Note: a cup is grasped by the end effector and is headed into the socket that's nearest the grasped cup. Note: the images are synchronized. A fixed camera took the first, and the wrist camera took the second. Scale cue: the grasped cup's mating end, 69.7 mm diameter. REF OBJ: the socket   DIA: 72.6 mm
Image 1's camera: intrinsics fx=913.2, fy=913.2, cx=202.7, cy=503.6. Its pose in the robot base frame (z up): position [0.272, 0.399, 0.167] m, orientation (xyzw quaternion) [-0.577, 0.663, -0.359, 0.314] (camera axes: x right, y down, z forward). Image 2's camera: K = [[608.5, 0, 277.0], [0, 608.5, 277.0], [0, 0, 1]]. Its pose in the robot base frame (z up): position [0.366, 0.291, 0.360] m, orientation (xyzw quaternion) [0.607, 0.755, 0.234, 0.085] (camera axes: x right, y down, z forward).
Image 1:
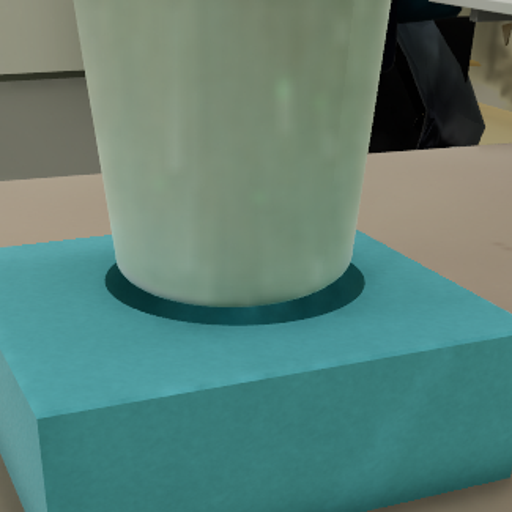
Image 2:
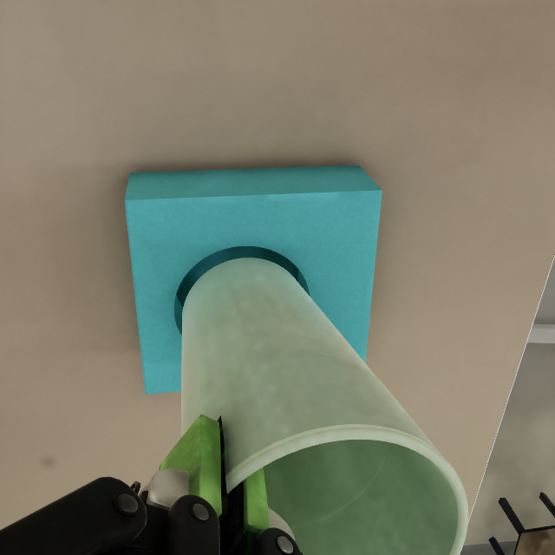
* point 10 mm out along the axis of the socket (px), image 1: (235, 240)
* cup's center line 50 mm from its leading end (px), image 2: (261, 363)
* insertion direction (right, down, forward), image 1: [0.00, 0.84, 0.55]
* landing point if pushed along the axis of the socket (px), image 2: (243, 309)
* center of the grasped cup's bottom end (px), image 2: (244, 313)
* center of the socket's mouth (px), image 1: (234, 276)
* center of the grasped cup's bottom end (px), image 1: (233, 259)
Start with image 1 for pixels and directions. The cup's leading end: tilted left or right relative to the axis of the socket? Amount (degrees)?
right, 1 degree
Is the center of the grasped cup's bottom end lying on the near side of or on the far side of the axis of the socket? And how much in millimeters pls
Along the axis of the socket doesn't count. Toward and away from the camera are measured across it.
far side, 0.6 mm
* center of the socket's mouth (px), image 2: (243, 308)
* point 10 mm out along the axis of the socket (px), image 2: (245, 318)
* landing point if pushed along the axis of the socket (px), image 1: (233, 275)
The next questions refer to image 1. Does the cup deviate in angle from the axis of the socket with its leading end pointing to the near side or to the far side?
far side
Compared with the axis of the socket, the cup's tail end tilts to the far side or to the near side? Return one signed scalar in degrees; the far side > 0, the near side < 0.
-5
